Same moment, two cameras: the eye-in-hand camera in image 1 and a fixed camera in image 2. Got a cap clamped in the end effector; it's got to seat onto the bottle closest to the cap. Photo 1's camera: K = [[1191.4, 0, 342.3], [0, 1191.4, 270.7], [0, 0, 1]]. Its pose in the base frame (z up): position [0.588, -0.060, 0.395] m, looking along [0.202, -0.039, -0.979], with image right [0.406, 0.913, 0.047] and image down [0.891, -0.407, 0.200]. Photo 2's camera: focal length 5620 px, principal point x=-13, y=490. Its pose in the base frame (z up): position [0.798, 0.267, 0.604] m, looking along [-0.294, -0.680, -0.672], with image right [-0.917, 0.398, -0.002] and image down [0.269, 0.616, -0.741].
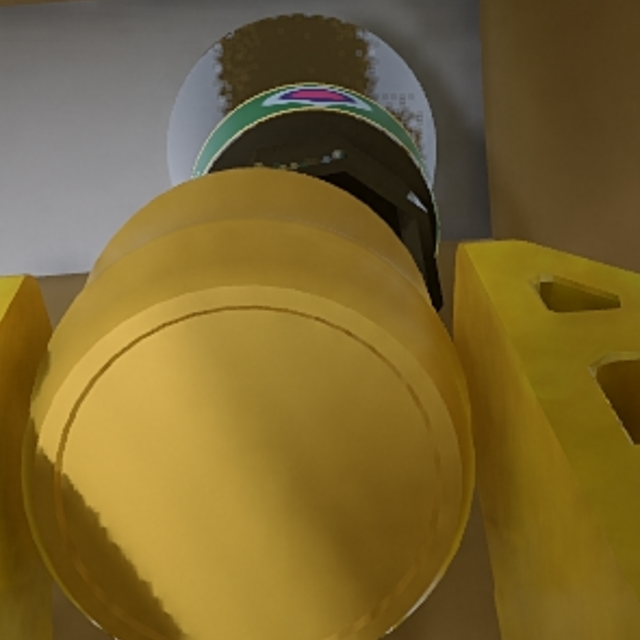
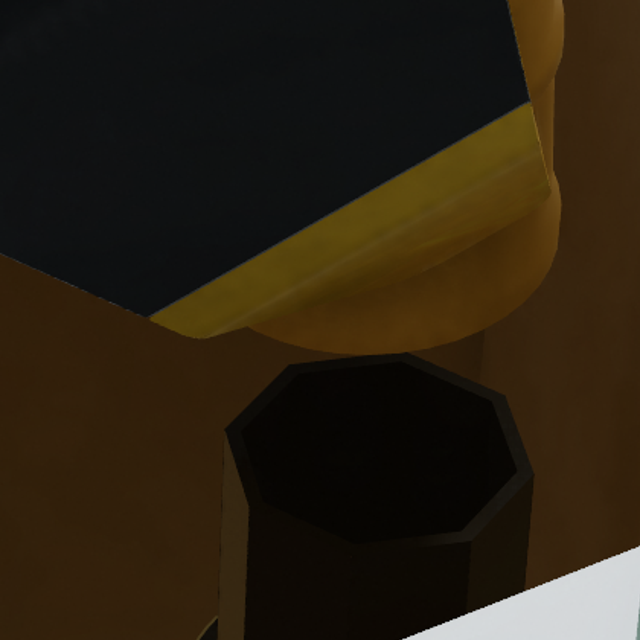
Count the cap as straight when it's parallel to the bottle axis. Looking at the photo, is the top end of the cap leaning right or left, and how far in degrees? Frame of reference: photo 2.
Left, 3°

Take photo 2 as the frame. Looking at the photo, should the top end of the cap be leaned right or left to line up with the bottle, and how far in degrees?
Right, 3°

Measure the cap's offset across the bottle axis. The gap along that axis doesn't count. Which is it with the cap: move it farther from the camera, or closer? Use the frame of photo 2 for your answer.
Move it closer to the camera, 7 mm.

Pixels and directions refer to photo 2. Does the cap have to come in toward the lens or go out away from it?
in
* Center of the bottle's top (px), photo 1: x=321, y=280
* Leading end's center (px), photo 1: x=257, y=339
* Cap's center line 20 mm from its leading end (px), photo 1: x=253, y=416
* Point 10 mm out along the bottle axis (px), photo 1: x=324, y=300
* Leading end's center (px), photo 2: x=370, y=230
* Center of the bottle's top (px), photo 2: x=379, y=451
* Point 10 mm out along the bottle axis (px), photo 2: x=384, y=367
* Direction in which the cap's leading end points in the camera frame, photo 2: [0.06, 0.74, 0.68]
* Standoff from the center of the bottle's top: 20 mm
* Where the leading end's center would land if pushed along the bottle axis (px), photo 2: x=360, y=401
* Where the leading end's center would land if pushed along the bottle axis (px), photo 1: x=261, y=293

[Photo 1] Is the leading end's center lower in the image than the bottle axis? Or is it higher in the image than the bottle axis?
Lower

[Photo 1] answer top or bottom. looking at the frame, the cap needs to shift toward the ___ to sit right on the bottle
top
